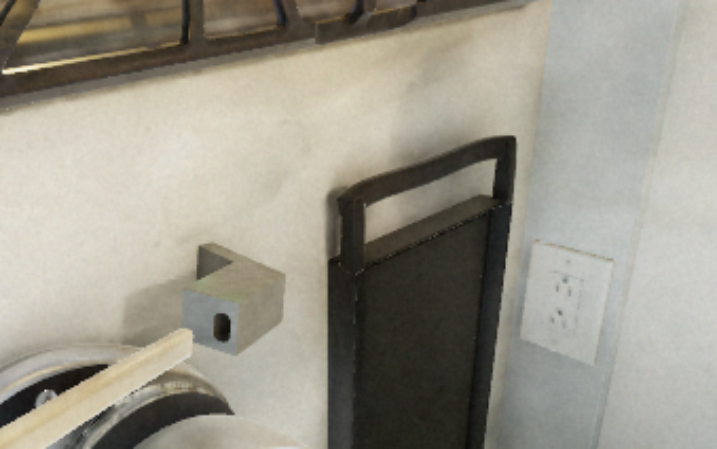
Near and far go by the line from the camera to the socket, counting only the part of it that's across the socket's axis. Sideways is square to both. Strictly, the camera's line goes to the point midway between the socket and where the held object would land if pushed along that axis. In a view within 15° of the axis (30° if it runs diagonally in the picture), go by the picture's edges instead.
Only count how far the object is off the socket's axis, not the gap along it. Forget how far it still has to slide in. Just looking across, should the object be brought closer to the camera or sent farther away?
closer

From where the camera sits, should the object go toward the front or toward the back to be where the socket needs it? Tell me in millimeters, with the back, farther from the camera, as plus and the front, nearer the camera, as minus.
-6.3 mm

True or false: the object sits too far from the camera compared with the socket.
True

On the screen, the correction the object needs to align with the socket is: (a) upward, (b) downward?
(b) downward

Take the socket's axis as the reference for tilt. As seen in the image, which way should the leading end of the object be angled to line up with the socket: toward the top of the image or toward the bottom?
top

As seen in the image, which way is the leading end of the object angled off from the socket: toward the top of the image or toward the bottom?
bottom

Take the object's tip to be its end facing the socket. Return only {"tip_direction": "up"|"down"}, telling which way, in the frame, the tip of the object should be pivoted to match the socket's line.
{"tip_direction": "up"}
